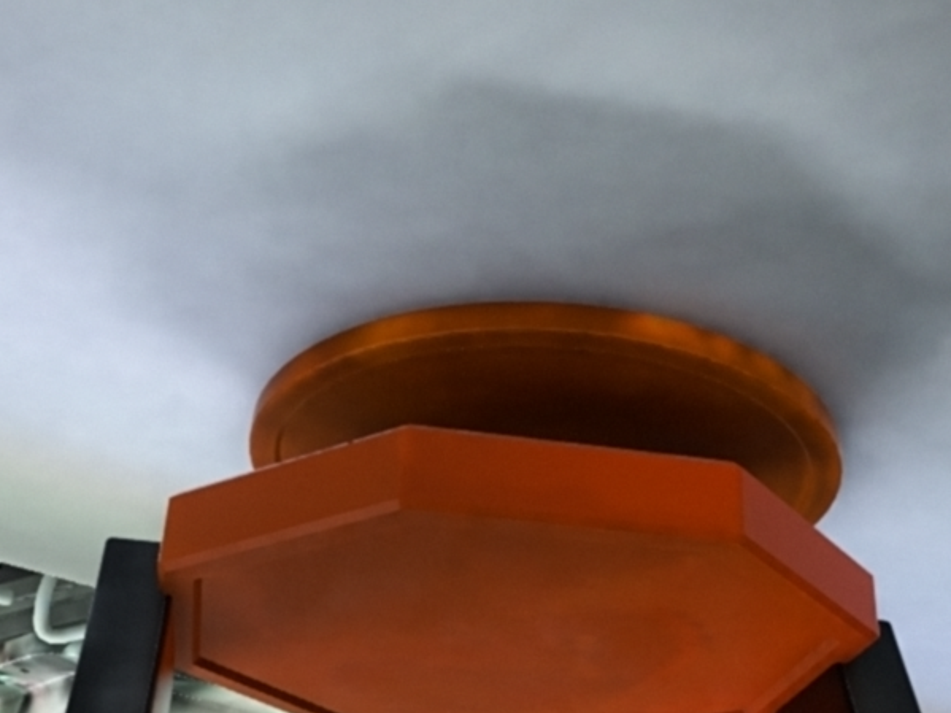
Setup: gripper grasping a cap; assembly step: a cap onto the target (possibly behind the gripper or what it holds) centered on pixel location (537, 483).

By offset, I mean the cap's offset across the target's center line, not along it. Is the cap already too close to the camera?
Yes
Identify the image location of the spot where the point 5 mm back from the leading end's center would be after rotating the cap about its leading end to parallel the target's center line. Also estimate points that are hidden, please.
(496, 632)
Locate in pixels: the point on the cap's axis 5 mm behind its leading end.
(497, 632)
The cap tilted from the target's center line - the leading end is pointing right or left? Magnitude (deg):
Left, 1°
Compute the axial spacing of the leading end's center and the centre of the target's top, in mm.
19.3 mm
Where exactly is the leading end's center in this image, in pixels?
(498, 584)
